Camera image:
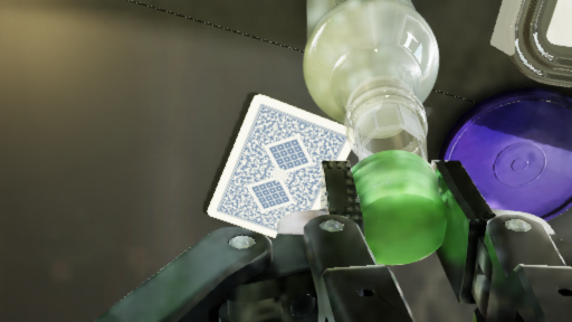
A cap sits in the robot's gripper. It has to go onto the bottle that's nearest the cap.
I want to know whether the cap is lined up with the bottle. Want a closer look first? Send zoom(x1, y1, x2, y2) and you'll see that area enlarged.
zoom(290, 100, 450, 260)
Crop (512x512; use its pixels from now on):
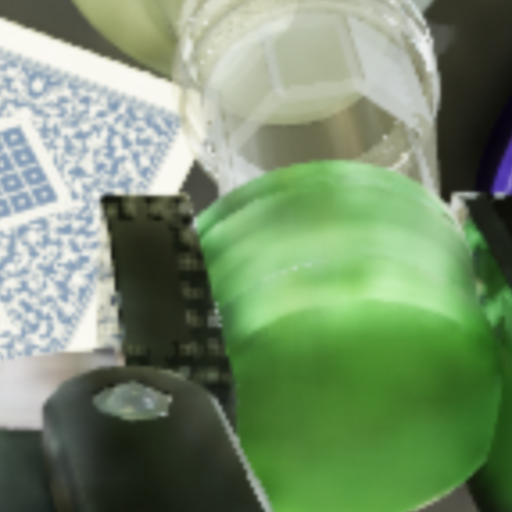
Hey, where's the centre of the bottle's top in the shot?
[328, 178]
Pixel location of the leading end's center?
[317, 276]
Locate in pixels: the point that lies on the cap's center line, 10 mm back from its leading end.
[334, 356]
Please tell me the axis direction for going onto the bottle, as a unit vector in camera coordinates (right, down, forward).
[0.03, -0.50, 0.86]
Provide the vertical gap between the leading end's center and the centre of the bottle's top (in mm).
9.4
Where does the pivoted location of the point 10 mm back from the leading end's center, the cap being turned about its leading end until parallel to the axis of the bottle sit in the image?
[332, 343]
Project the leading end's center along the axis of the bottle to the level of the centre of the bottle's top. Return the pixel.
[304, 220]
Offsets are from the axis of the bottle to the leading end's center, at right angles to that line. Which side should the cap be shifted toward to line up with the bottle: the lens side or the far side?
the lens side
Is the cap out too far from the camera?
Yes
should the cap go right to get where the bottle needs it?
yes
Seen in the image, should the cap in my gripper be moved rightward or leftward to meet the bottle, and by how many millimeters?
Rightward, 2.8 mm
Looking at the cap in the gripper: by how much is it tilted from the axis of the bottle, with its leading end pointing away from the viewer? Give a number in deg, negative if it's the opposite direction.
-7.9
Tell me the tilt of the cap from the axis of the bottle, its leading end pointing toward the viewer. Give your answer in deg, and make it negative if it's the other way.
7.9
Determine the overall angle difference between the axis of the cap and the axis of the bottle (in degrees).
7.9
